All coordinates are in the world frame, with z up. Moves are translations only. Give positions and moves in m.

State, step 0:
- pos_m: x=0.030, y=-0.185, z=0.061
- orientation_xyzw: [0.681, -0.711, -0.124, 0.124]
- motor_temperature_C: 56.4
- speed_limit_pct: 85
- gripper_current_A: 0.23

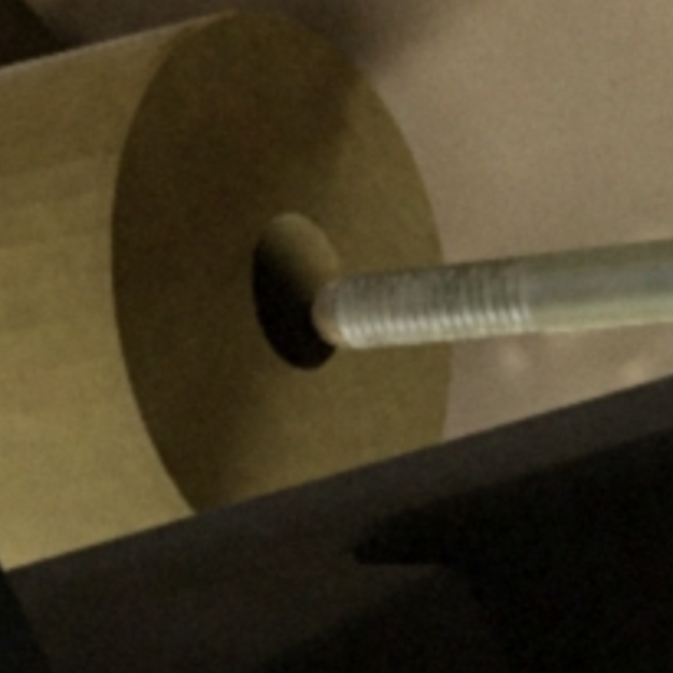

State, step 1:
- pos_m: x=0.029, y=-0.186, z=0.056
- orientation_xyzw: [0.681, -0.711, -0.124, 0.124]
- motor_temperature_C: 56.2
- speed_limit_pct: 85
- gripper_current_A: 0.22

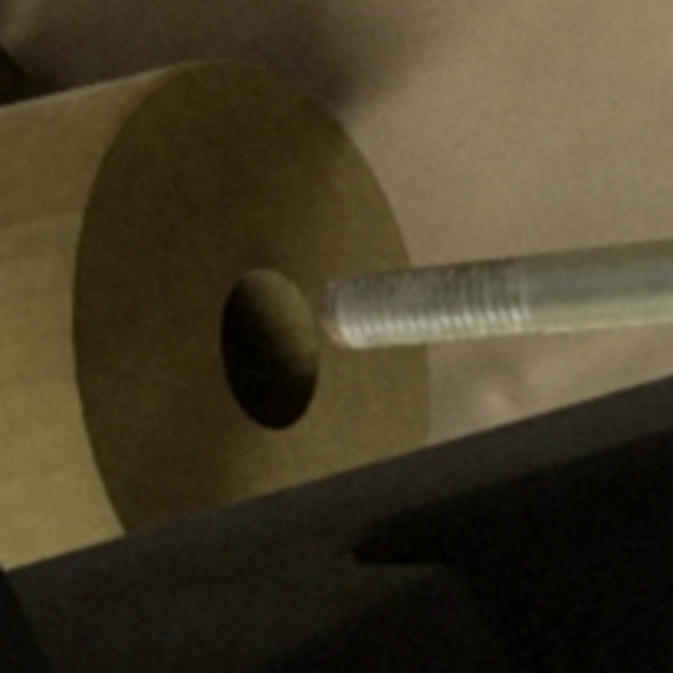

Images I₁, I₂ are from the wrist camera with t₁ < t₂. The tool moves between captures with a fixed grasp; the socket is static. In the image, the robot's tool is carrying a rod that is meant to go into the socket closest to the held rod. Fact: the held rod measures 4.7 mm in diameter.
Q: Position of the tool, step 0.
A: x=0.030, y=-0.185, z=0.061
